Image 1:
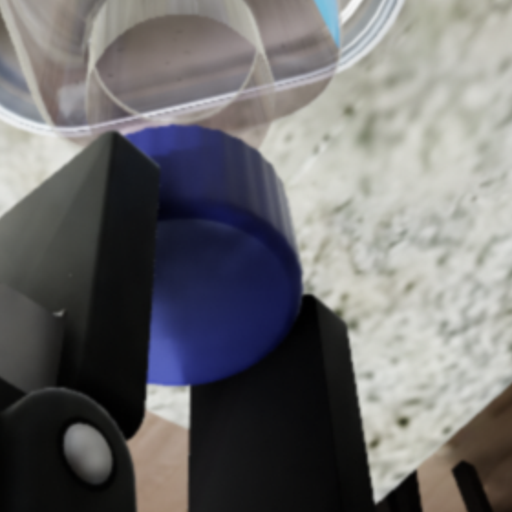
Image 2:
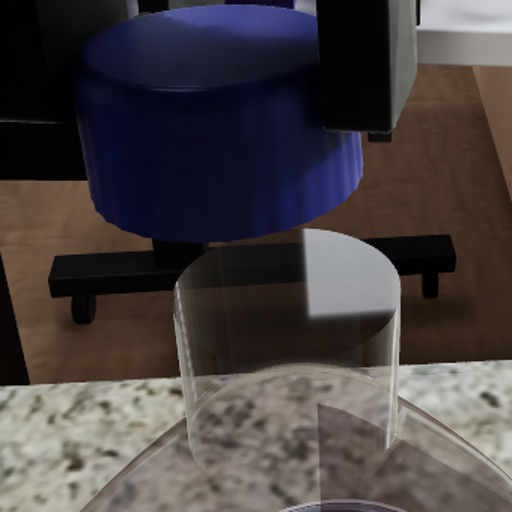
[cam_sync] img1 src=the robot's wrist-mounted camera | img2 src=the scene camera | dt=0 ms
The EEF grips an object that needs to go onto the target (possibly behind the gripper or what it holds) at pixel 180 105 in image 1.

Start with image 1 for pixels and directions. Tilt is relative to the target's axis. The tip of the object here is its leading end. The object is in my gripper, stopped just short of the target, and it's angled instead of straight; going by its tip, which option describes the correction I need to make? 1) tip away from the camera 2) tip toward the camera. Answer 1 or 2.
1
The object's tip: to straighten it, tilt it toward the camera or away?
Away, by 5°.
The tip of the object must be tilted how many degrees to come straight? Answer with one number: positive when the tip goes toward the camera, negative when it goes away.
-5°
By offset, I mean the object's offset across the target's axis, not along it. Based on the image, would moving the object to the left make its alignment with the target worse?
Yes
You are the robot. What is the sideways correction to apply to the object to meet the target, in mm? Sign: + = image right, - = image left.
+2 mm
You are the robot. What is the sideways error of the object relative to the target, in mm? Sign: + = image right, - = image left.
-2 mm
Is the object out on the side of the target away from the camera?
Yes
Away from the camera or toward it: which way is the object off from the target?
away
